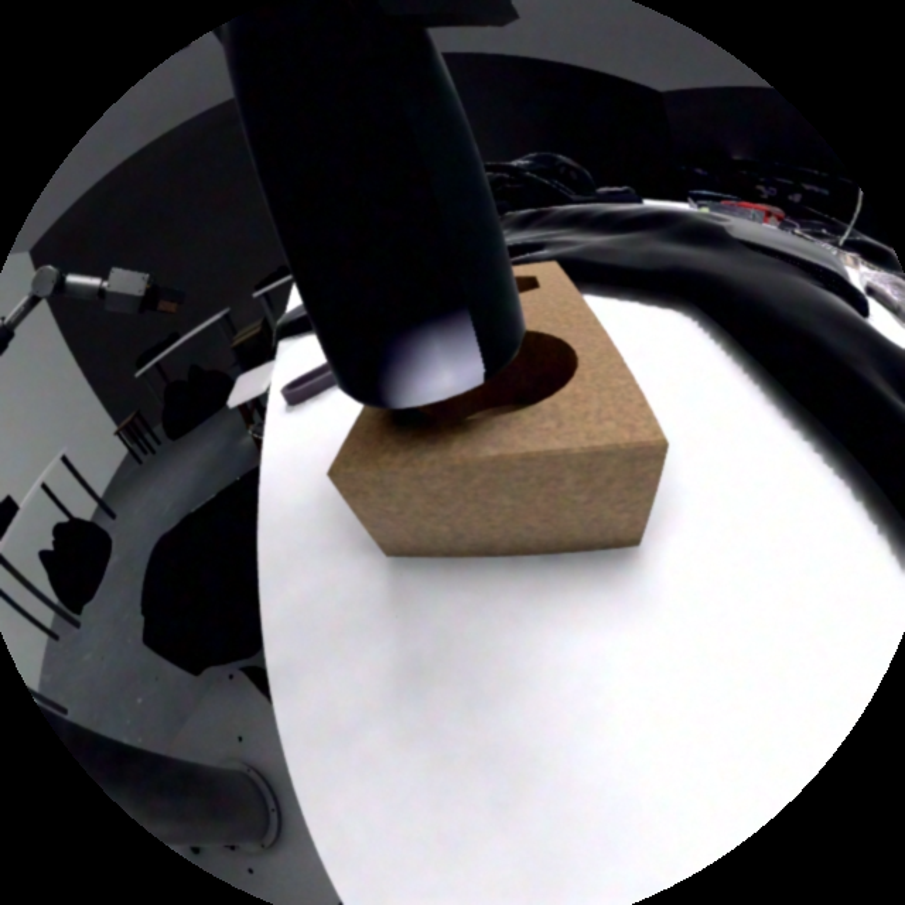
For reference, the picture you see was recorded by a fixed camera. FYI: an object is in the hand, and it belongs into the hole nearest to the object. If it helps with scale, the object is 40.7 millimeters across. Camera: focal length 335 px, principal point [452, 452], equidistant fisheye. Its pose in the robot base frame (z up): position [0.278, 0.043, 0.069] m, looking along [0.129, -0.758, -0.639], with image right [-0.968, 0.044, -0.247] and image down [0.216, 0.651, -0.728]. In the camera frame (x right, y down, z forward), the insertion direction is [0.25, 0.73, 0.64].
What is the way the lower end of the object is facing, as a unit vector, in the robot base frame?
[-0.01, -0.01, -1.00]
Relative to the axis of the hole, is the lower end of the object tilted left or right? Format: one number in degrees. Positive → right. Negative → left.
0.3
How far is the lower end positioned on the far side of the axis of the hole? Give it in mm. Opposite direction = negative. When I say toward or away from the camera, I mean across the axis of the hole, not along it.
-7.0
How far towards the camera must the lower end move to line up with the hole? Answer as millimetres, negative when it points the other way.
-7.0
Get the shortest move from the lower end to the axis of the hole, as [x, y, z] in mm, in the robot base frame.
[-11.6, -7.5, 0.0]
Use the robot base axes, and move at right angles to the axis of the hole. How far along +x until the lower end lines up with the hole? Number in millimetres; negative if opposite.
-11.6
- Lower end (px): [431, 355]
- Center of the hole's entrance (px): [488, 364]
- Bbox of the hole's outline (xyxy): [404, 329, 578, 418]
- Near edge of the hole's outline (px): [508, 413]
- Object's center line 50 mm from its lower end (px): [354, 125]
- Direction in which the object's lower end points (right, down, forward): [0.25, 0.72, 0.65]
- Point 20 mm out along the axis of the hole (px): [470, 286]
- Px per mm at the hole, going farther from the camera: 1.9
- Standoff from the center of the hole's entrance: 9.3 mm
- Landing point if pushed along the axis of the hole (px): [443, 391]
